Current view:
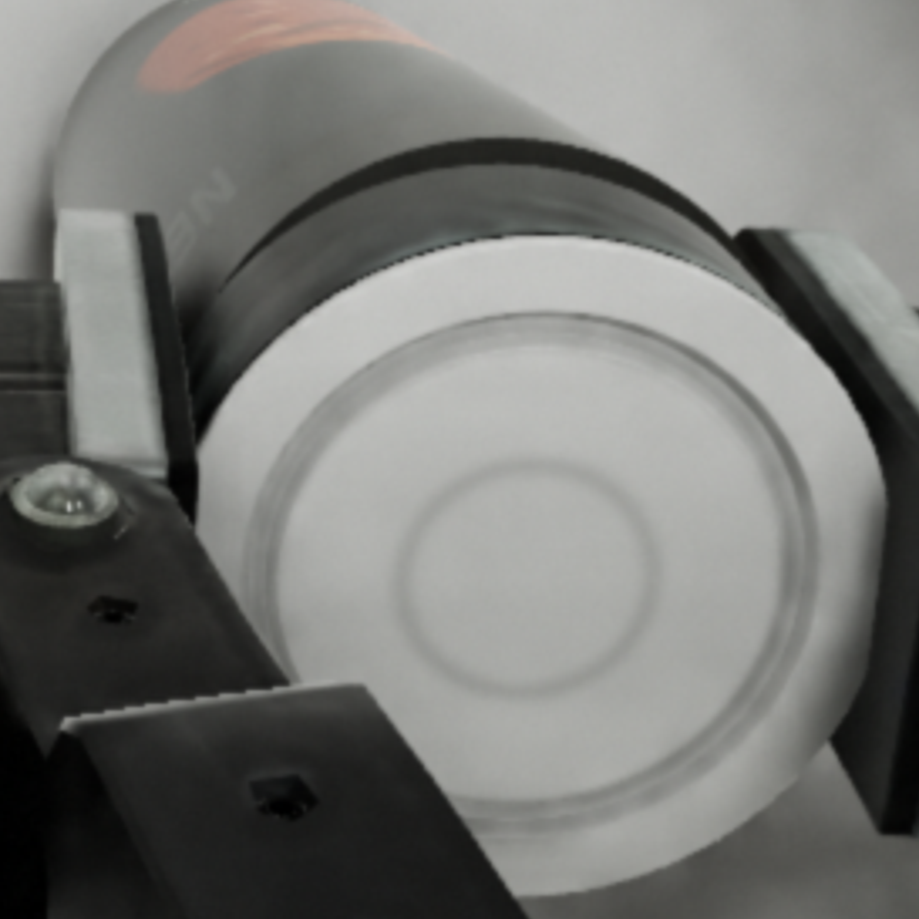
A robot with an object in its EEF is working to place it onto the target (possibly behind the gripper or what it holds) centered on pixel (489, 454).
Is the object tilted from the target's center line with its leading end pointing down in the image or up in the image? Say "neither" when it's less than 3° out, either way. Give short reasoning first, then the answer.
Leading end at (480, 480)
10 mm back along its center line: (516, 557)
If it were straight, that would be at (525, 536)
The difference has a component of 21.6 px down in the image
At about 17.07 px/mm, that's 21.6 / 17.07 = 1.3 mm
Its back end leans asin(1.3 / 10) = 7° that way, so its leading end points up in the image
Final answer: Up
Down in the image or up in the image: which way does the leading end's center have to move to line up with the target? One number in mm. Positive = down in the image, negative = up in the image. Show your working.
Leading end at (480, 480), target at (489, 454)
Gap along the axis ≈ 4.2 mm
Pushed straight on, it lands at (462, 459)
Its miss has a component of 4.3 px down in the image
Scale that way ≈ 15.59 px/mm
Offset = 4.3 / 15.59 = 0.3 mm
Final answer: -0.3
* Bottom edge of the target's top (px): (479, 764)
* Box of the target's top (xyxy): [166, 136, 811, 762]
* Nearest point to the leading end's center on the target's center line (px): (507, 476)
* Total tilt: 8°
